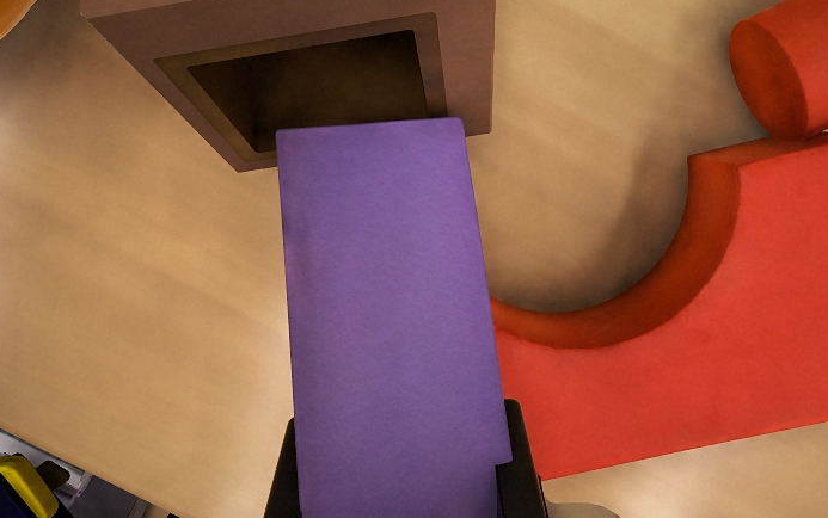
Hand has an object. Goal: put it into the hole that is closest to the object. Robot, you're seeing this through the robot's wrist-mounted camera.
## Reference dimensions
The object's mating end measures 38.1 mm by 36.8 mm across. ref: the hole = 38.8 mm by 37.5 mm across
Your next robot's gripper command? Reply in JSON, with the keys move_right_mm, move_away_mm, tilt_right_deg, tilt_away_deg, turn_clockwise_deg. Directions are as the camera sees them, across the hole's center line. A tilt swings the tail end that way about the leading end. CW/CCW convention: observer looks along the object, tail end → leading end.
{"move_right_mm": -7.2, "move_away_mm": -24.6, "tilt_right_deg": 0, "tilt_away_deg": 1, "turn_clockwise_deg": -11}
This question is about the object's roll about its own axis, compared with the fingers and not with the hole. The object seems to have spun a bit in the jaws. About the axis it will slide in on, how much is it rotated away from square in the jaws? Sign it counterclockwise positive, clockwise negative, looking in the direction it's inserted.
-9°
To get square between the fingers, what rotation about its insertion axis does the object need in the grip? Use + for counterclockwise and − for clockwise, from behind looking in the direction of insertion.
9°
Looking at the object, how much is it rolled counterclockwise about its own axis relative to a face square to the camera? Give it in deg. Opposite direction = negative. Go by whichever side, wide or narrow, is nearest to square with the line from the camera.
-4
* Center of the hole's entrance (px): (323, 100)
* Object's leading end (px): (366, 158)
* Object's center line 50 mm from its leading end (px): (392, 391)
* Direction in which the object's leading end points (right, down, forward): [-0.12, -0.95, 0.28]
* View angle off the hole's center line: 64°
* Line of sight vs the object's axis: 68°
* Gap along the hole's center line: 0.0027 m
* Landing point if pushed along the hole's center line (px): (365, 147)
